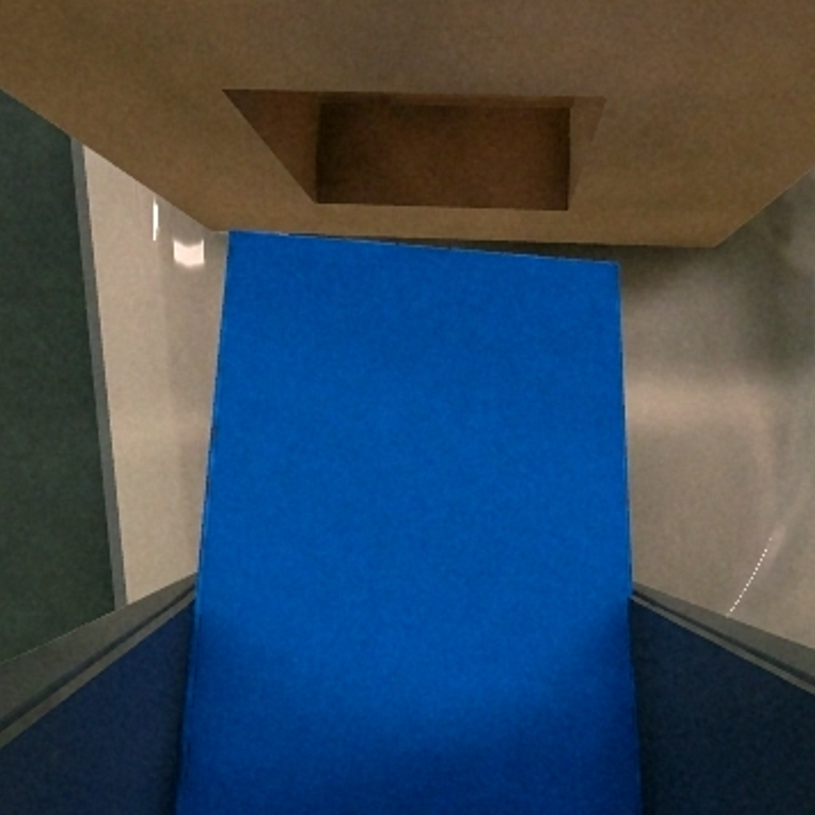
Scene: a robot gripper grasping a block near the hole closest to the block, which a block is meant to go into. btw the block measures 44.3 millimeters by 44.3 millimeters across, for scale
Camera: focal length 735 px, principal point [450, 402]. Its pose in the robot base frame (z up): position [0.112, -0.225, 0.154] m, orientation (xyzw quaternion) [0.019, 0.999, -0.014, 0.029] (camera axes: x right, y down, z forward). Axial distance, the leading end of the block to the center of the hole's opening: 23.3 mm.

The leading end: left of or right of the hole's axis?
left
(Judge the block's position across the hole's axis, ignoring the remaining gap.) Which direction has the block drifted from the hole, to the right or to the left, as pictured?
It has drifted to the left.
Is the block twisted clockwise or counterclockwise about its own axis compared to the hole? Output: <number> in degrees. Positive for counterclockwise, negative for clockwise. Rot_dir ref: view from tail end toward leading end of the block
-12
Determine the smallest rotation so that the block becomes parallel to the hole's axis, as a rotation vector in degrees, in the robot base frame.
[-12, 1, -3]
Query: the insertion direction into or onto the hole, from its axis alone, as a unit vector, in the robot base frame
[-0.08, -1.00, 0.00]
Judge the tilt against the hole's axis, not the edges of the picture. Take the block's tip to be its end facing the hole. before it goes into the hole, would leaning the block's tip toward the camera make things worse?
no
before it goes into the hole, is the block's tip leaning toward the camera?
no
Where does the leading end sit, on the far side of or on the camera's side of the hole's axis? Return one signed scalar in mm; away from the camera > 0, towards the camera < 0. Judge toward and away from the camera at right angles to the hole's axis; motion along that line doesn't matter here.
-4.3
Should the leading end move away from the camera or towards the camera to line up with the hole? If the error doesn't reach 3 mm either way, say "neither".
away
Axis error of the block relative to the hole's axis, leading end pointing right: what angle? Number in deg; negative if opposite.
-1
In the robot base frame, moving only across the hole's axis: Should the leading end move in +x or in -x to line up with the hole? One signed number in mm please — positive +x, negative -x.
-1.0
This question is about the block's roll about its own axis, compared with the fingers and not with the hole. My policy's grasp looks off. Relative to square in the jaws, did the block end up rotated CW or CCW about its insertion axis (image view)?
CW
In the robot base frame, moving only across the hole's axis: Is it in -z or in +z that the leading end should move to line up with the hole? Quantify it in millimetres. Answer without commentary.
4.4 mm -z
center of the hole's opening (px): [428, 162]
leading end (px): [410, 314]
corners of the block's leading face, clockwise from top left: [227, 227], [621, 262], [523, 367], [261, 351]
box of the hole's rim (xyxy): [220, 88, 607, 211]
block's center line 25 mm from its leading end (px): [405, 492]
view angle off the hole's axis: 71°
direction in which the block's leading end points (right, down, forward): [0.01, -0.97, 0.24]
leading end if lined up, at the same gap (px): [420, 319]
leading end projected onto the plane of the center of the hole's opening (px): [418, 150]
